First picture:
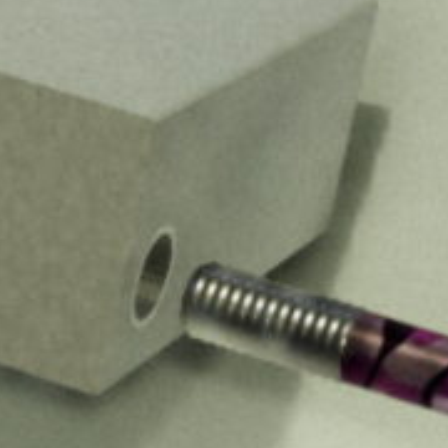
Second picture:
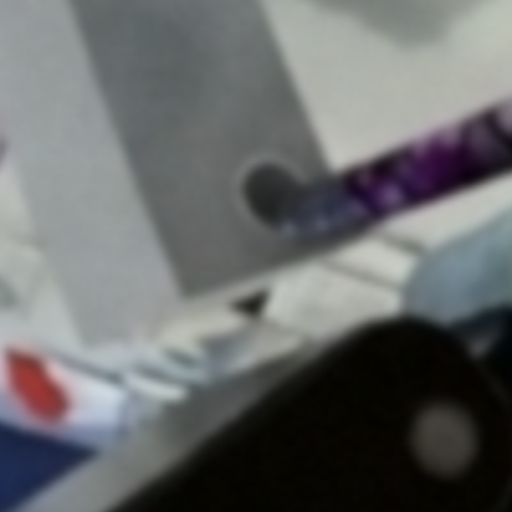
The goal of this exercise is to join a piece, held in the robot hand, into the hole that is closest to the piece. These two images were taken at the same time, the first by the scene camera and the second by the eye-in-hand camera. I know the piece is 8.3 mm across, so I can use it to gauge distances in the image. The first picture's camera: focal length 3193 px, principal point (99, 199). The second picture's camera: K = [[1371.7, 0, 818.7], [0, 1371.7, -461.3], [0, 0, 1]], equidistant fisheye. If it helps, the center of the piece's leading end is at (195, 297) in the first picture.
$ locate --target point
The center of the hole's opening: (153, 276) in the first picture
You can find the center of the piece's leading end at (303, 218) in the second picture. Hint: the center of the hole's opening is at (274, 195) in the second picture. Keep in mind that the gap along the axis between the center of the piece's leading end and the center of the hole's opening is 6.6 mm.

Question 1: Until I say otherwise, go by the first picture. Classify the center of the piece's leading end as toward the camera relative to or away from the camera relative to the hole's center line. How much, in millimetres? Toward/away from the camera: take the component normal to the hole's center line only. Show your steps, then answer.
The first picture: leading end at (195, 297), hole at (153, 276)
The second picture: leading end at (303, 218), hole at (274, 195)
Let g be the gap along the axis, d the offset away from the first picture's camera, and s the offset downward in the first picture
s ≈ 0.7 mm
In the first picture it looks 4.8 mm out along the axis: 0.96 g + 0.29 d = 4.8
In the second picture it looks 4.7 mm across the axis (down is positive): -0.85 d + 0.52 s = 4.7
Solving: g = 6.5 mm, d = -5.1 mm
Answer: toward, 5.1 mm

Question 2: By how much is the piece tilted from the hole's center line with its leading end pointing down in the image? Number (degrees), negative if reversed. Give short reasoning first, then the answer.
Leading end at (195, 297)
20 mm back along its center line: (368, 351)
If it were straight, that would be at (371, 353)
The difference has a component of 1.5 px up in the image
At about 9.66 px/mm, that's 1.5 / 9.66 = 0.2 mm
Its rear end leans asin(0.2 / 20) = 1° that way, so its leading end points down in the image
Answer: 1

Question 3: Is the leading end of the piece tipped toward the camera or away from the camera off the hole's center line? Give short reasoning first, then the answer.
If it were straight, the piece would be seen about 74° from end-on
It's seen about 69° from end-on
Its rear end leans 74 - 69 = 5° toward the camera, so its leading end points away from the camera
Answer: away
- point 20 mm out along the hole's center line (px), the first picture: (325, 332)
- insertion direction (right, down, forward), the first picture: [-0.91, -0.28, 0.31]
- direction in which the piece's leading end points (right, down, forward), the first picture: [-0.88, -0.27, 0.39]
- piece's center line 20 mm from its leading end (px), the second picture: (376, 190)
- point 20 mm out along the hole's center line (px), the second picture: (341, 154)
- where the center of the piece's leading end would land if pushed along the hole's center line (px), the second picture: (282, 229)
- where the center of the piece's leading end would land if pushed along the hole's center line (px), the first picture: (138, 278)

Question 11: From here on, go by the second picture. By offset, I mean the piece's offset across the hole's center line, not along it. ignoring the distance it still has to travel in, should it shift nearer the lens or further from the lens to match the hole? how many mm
further from the lens, 1.9 mm

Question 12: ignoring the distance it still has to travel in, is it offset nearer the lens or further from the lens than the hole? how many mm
nearer the lens, 1.9 mm
